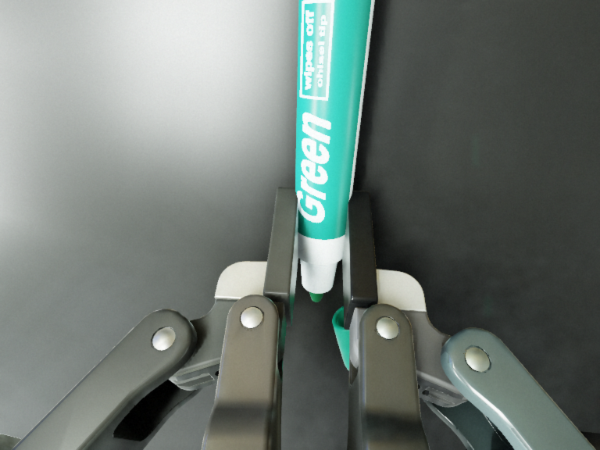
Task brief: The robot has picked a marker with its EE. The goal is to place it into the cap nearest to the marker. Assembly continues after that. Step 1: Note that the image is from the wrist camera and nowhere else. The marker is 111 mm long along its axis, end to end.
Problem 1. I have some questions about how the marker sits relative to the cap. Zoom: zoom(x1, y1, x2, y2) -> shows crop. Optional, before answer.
zoom(230, 170, 460, 400)
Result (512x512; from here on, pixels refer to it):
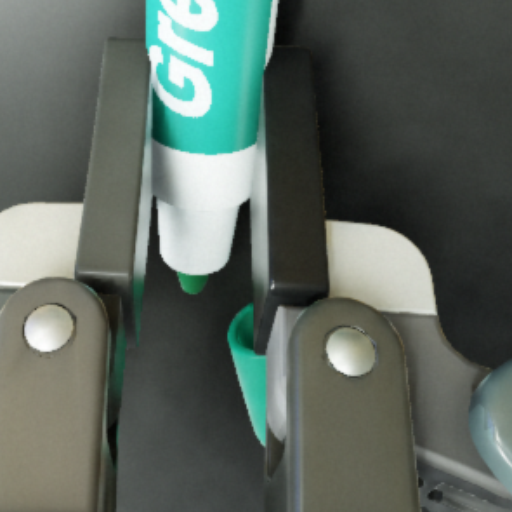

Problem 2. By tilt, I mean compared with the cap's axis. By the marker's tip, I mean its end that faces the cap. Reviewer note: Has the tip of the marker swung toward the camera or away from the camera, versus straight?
The tip has swung 9° away from the camera.

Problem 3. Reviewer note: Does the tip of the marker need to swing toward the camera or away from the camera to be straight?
The tip needs to swing 9° toward the camera.

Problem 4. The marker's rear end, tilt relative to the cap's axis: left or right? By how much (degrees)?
right, 22°

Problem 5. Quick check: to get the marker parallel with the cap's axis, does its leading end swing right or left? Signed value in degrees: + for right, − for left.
22

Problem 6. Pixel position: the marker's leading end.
(192, 288)

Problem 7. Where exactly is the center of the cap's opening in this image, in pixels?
(271, 323)

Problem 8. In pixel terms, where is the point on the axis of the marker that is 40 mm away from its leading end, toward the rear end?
(206, 66)

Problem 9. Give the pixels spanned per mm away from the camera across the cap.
3.8

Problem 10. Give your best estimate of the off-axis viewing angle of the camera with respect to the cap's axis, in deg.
52°

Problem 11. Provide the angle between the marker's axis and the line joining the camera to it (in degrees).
50°

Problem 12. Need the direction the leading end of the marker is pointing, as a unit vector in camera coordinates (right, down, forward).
[-0.03, 0.89, 0.46]

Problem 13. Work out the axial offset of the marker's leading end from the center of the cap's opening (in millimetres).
13 mm

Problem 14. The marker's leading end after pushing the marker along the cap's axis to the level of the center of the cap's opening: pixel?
(218, 346)

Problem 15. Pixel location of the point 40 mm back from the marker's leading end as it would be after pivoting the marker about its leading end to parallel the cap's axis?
(97, 76)

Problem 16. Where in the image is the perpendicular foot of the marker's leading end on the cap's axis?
(247, 264)
